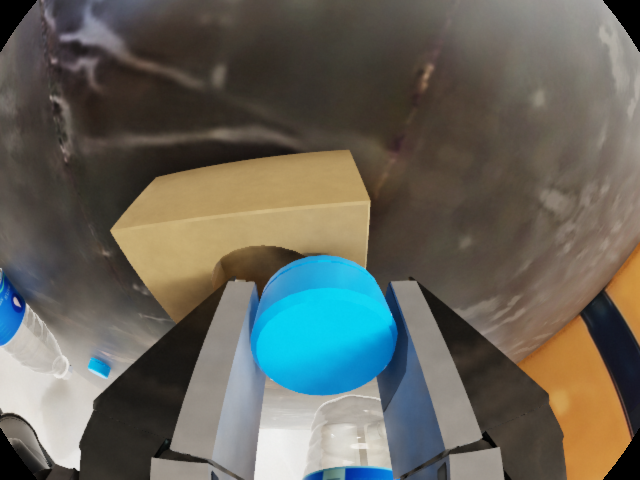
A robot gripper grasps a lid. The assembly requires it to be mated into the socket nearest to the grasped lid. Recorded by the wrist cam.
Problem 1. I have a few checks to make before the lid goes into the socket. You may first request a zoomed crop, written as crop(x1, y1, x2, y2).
crop(140, 130, 490, 480)
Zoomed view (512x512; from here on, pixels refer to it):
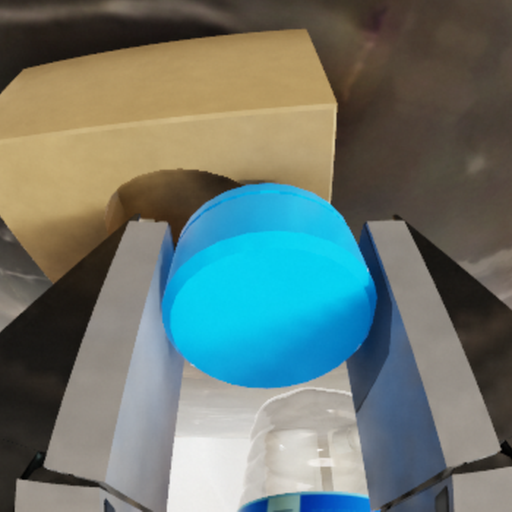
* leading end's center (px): x=265, y=264
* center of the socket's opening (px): x=189, y=234
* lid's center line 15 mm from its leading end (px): x=271, y=328
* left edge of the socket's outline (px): x=106, y=229
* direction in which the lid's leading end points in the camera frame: [-0.04, -0.33, 0.94]
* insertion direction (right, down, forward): [-0.05, -0.64, 0.76]
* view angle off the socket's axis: 52°
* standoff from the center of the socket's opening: 7.2 mm
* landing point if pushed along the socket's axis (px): x=263, y=231

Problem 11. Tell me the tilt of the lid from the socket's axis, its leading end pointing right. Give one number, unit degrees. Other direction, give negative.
2

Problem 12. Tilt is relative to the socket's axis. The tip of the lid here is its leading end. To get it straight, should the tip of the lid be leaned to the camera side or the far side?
Lean it 21° to the camera side.

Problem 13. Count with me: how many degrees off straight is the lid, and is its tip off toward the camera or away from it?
21 degrees, away from the camera.

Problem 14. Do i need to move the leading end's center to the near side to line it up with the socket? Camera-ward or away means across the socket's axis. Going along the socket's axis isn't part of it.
no

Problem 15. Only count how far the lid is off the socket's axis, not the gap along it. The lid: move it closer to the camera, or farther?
Farther

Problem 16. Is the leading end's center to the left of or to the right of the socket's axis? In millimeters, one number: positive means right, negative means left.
13.3

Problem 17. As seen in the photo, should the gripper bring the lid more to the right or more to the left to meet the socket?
It should bring it more to the left.
